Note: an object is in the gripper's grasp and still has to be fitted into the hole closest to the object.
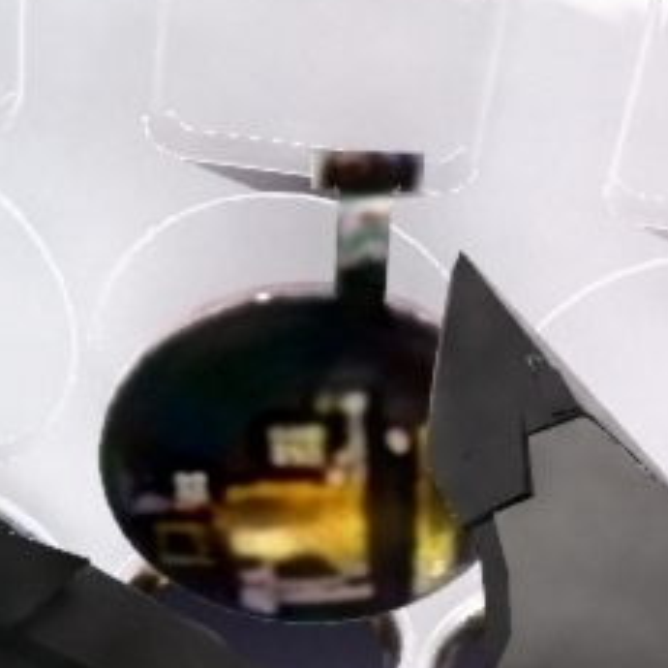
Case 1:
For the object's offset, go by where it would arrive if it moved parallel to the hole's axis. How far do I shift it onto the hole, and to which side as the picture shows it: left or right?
4.7 mm to the left
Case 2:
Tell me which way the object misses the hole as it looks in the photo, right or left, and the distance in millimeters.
Right, 4.7 millimeters
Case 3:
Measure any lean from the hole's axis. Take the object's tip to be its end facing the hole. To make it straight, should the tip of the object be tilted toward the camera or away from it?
The tip should be tilted 2° toward the camera.
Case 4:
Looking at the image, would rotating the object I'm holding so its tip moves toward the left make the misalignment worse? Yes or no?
Yes
